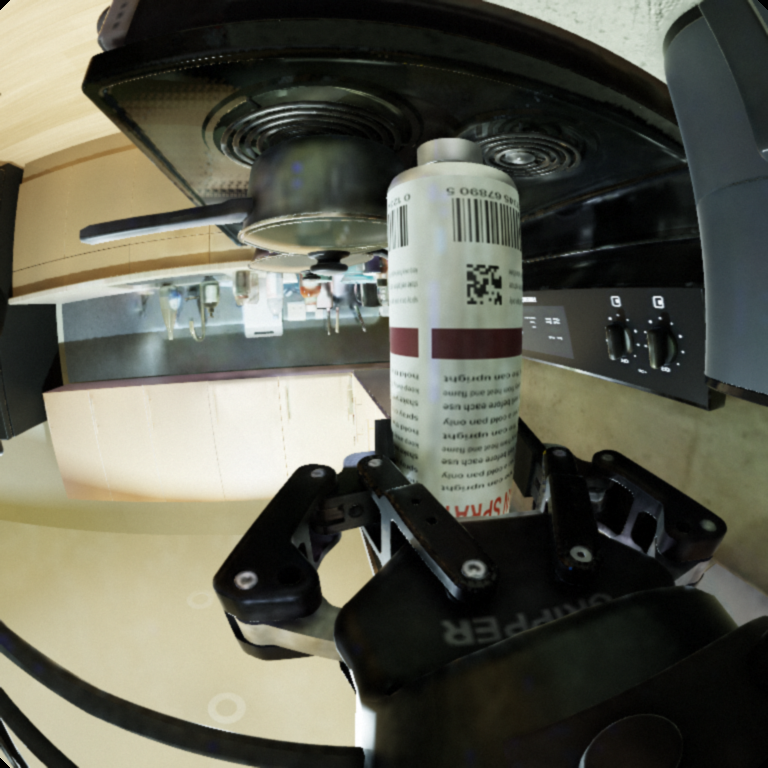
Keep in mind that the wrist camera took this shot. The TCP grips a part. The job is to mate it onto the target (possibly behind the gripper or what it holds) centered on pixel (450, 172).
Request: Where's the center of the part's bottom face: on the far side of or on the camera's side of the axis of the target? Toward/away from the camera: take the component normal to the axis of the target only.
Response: far side
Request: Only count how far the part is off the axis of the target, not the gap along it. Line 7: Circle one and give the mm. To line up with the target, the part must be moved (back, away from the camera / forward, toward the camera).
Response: Forward, toward the camera, 4 mm
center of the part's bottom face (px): (452, 184)
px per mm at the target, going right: 2.5
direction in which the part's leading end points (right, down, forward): [-0.02, -0.98, -0.19]
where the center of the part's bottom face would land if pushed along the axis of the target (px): (451, 176)
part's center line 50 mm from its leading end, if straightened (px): (456, 303)
